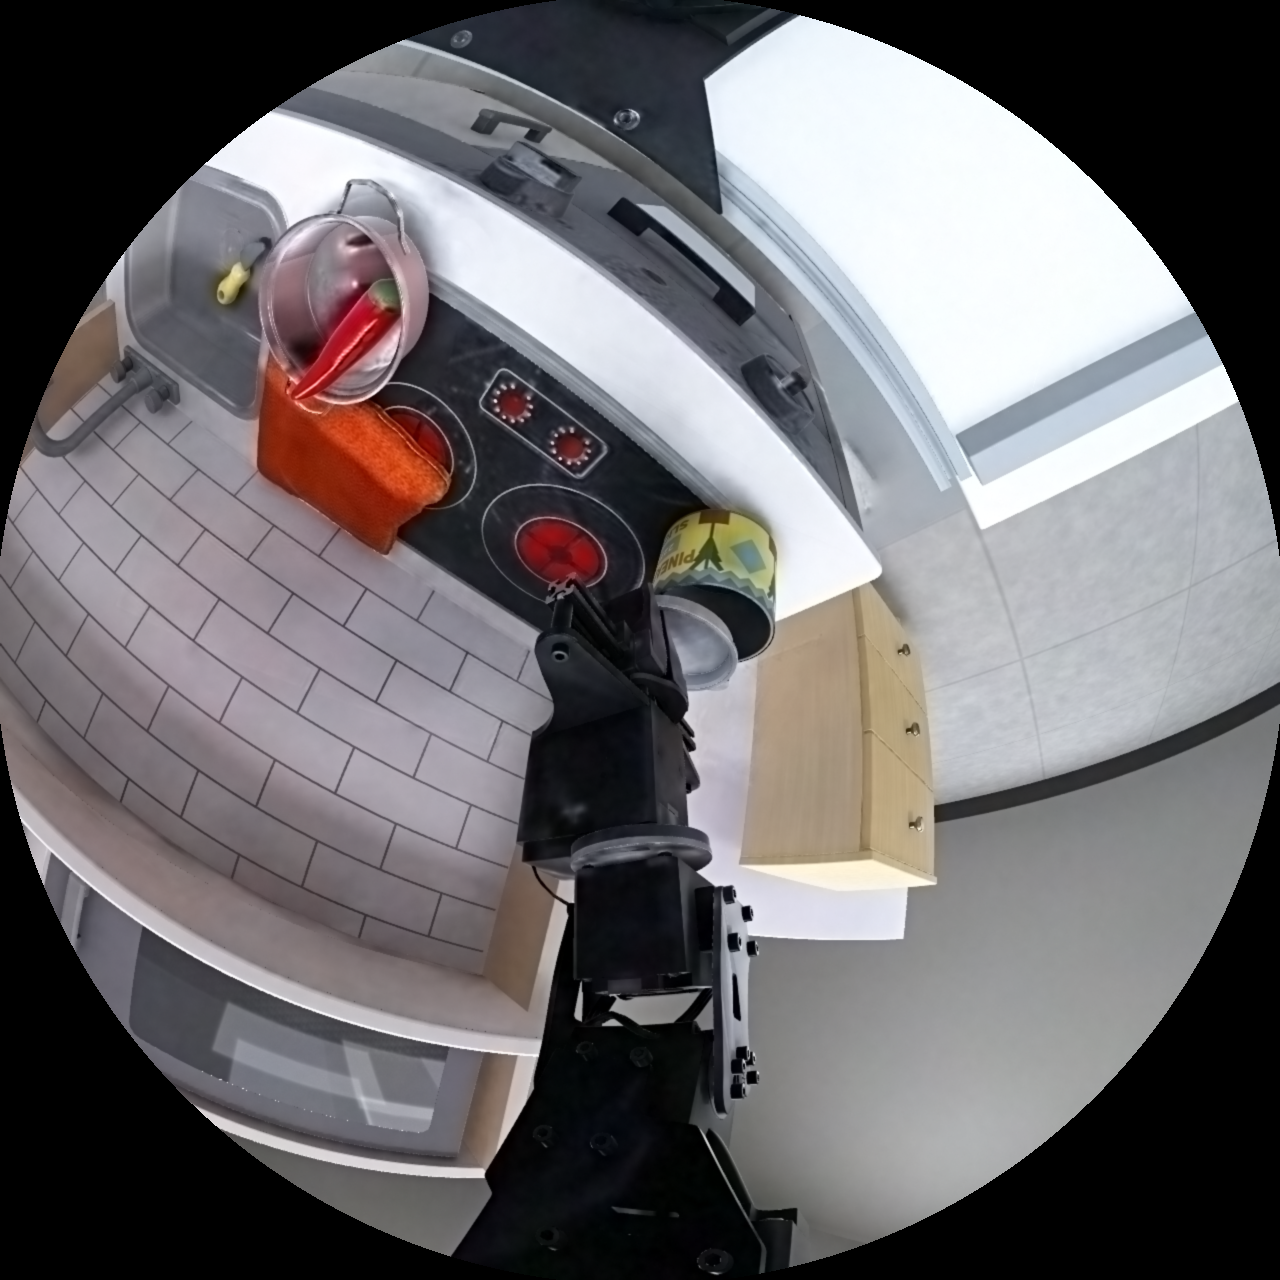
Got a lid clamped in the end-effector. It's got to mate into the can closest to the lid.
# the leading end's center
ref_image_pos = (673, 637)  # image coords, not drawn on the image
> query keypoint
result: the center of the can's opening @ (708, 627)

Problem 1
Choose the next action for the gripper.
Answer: Tilt the lid's rear end 3° right, pivoting on its leading end. Move the lid 15.7 mm right and 5.1 mm closer to the camera. Then guide it straight in.
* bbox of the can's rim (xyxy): [648, 585, 770, 662]
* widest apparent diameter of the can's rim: 123 px
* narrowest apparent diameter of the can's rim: 75 px
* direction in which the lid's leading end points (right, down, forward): [0.27, -0.77, 0.58]
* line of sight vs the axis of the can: 53°
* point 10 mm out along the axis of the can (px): (706, 644)
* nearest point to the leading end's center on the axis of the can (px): (707, 637)
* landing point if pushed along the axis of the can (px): (675, 627)
